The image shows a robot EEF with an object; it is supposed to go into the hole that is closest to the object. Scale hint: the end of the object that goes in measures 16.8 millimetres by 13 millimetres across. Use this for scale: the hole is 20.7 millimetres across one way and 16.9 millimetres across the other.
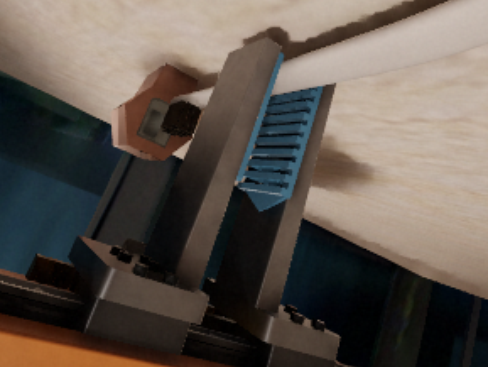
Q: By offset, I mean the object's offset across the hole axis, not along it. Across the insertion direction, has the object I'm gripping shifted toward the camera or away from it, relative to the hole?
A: It has shifted away from the camera.
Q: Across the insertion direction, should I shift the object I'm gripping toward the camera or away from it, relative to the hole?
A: I should shift it toward the camera.
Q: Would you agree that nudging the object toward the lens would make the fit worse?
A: No
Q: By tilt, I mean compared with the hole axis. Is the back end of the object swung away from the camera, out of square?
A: Yes
